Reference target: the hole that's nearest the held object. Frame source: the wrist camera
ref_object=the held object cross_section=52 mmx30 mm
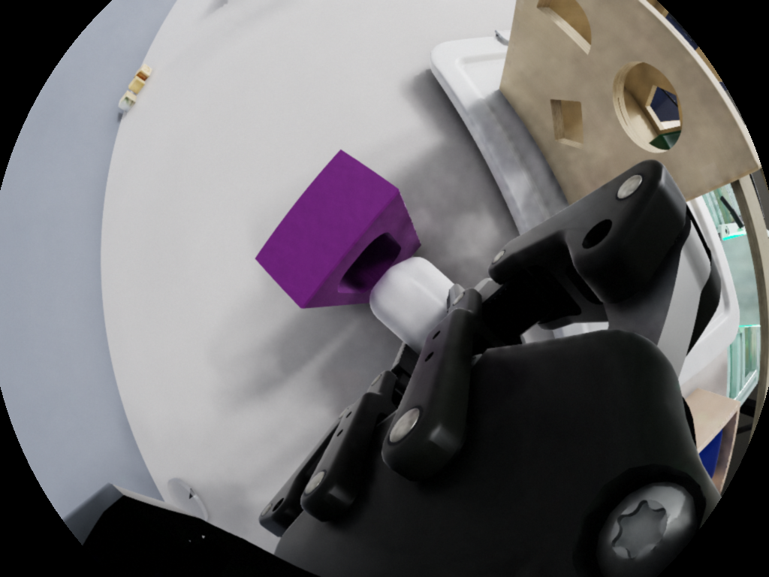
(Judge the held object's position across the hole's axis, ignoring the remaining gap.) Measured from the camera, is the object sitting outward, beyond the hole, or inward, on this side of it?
Outward

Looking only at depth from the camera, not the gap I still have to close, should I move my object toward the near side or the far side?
Toward the near side.

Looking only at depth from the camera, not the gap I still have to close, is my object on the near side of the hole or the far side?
It's on the far side.

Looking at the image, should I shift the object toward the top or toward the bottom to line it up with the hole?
Shift it toward the bottom of the image.

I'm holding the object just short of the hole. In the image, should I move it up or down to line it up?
down

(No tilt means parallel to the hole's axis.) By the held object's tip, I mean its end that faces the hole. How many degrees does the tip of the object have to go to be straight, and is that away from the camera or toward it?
5°, away from the camera

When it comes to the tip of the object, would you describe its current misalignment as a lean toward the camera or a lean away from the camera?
Toward

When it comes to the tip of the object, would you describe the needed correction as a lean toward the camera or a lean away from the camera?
Away
